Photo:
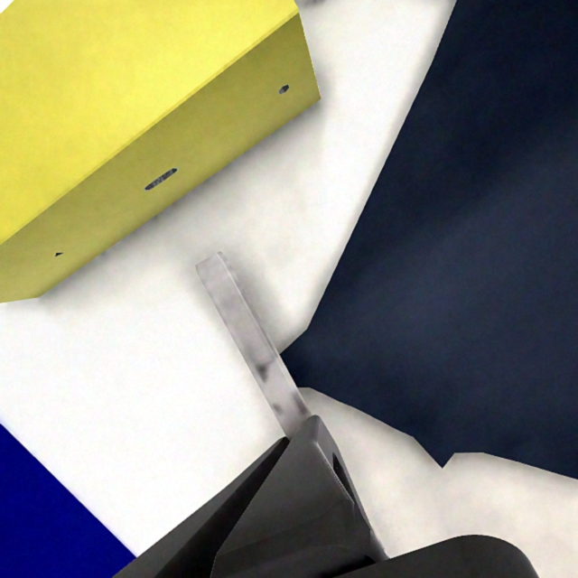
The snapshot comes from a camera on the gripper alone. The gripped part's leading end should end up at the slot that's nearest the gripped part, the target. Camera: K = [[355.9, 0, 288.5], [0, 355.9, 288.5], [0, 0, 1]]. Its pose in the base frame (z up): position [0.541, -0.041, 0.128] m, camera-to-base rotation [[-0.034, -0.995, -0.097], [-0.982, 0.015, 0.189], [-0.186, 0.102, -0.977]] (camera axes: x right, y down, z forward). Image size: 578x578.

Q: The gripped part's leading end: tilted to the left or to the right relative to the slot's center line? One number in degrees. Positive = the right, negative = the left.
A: +1
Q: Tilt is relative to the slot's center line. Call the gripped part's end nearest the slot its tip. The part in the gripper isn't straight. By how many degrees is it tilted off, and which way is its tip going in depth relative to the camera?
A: 3°, tip toward the camera
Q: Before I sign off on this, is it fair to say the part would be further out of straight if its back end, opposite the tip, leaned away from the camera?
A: Yes
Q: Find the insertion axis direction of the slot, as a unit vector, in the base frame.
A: [0.88, 0.48, 0.00]
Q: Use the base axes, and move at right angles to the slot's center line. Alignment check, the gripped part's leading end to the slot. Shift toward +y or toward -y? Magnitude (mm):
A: +y, 1.2 mm
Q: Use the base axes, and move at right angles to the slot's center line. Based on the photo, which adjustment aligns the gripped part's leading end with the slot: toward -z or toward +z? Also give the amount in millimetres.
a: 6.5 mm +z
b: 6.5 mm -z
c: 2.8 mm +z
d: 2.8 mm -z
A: d
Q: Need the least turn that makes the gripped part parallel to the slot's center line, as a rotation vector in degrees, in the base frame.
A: [-1, 2, 2]
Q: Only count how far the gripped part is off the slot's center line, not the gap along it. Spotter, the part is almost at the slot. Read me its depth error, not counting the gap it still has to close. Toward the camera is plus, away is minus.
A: +3.1 mm
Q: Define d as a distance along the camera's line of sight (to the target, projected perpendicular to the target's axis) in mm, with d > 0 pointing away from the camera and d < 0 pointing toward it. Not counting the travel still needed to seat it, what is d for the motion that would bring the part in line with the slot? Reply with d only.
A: 3.1
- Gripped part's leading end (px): x=207, y=258
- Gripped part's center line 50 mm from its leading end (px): x=279, y=390
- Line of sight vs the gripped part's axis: 82°
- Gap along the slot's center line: 31.6 mm
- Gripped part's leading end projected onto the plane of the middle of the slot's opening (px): x=159, y=175
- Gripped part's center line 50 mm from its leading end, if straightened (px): x=284, y=390
